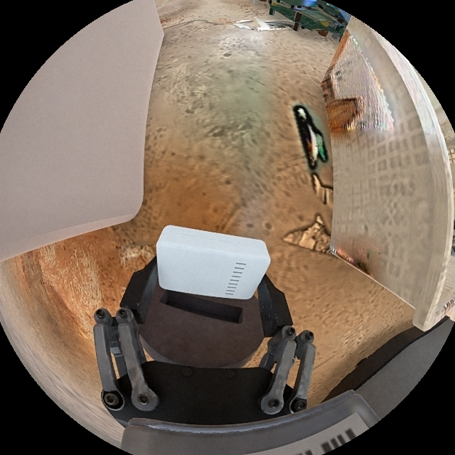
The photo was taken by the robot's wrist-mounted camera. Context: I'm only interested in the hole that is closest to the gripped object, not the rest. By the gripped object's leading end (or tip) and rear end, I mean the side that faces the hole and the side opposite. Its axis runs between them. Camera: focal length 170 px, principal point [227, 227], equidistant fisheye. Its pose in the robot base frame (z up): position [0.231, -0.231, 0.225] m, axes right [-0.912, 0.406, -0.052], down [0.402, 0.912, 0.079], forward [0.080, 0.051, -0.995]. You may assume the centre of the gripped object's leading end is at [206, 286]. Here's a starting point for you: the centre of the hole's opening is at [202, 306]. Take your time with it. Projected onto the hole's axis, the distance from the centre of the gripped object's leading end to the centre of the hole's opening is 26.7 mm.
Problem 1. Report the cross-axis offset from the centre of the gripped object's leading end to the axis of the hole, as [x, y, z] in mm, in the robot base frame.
[0.2, -0.3, -0.6]

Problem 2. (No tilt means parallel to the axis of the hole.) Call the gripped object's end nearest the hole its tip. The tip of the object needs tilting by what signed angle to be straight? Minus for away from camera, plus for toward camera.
+15°

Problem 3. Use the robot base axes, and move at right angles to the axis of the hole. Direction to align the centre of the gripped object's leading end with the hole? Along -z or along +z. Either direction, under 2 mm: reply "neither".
neither

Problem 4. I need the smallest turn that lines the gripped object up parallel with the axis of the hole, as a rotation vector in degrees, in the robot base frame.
[12, -8, 2]

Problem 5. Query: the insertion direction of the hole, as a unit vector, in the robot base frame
[0.59, 0.78, -0.20]

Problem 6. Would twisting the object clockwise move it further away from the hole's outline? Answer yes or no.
No

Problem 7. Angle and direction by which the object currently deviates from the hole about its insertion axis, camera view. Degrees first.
11° counterclockwise
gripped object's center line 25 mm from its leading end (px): [210, 267]
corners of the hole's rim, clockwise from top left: [167, 288], [242, 307], [242, 324], [158, 302]
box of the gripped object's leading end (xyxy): [161, 270, 248, 300]
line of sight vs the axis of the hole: 45°
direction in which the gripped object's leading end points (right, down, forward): [-0.22, 0.83, 0.52]
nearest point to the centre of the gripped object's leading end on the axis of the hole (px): [205, 286]
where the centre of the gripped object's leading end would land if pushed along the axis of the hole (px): [202, 307]
